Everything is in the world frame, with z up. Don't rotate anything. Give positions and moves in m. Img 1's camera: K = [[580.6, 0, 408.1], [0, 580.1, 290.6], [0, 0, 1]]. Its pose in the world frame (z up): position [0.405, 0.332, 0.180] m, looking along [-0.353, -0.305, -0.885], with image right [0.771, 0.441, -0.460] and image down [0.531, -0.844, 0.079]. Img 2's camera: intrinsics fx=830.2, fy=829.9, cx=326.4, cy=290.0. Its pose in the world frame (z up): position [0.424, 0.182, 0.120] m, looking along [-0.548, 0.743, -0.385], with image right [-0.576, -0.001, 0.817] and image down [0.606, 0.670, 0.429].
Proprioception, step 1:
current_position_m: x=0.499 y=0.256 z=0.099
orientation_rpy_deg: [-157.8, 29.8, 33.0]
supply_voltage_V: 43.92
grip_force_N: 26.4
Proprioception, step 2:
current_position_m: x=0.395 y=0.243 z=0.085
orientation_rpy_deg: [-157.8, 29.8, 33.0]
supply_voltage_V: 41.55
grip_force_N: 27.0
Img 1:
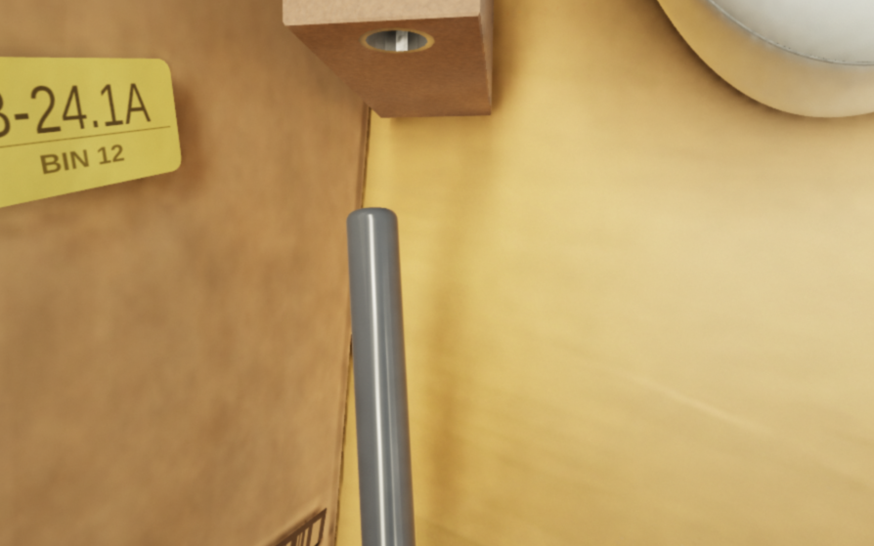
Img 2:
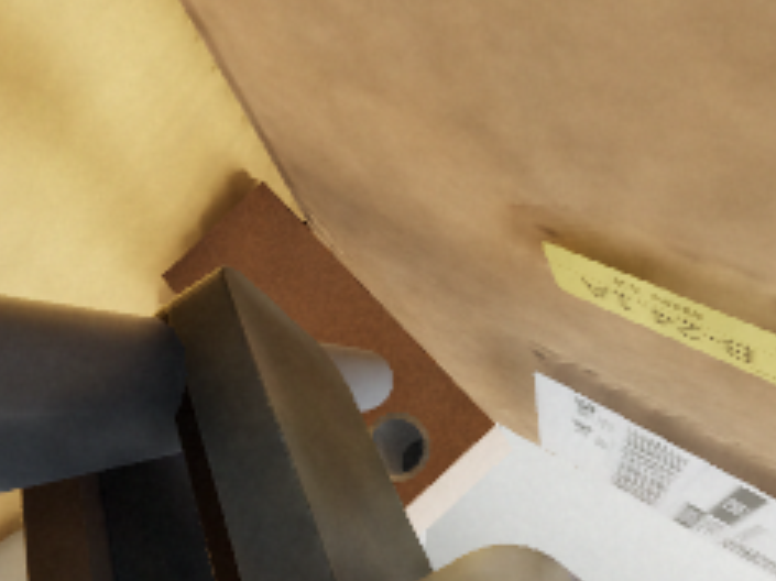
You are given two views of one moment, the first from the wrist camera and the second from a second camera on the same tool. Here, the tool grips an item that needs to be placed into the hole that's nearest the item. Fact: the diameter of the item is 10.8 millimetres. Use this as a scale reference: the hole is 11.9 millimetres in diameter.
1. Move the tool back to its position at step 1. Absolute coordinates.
x=0.499 y=0.256 z=0.099
